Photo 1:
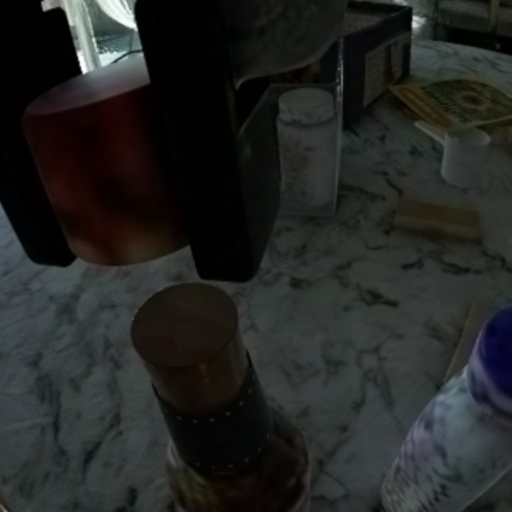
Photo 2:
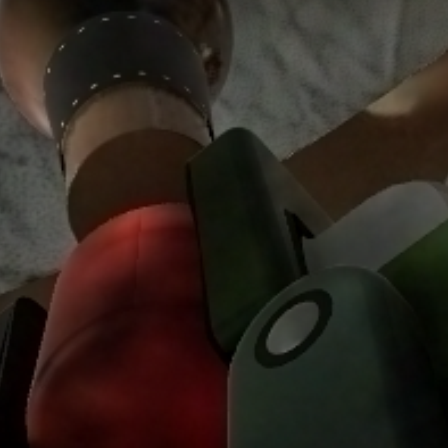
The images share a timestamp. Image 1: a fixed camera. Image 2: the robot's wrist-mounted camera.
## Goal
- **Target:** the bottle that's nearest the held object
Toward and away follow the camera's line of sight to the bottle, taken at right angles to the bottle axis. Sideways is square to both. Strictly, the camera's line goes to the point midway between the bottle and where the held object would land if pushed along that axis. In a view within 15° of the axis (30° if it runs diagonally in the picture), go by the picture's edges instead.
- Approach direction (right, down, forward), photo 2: [-0.10, -0.39, 0.91]
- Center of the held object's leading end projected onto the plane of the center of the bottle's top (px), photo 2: (152, 205)
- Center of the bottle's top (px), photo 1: (182, 321)
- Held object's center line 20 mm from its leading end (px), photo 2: (181, 439)
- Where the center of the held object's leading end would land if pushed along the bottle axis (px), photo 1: (184, 322)
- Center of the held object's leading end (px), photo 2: (175, 313)

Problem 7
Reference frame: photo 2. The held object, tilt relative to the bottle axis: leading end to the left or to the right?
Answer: Right

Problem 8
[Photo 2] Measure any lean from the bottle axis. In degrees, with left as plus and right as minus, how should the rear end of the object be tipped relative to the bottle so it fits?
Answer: -4.8°
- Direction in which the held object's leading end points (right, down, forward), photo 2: [-0.01, -0.41, 0.91]
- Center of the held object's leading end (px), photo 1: (147, 210)
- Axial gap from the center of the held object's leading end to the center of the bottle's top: 26.4 mm
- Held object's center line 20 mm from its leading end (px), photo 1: (106, 84)
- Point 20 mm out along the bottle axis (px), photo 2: (164, 283)
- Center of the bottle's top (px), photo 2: (148, 205)
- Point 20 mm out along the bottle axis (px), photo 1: (156, 241)

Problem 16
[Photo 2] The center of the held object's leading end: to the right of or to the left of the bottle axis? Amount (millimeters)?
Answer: Right, 0.5 mm

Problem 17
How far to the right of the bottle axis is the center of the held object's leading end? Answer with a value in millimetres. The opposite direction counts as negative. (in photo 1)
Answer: 0.2

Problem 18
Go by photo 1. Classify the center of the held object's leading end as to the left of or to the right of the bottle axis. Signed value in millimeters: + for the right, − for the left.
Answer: 0.2
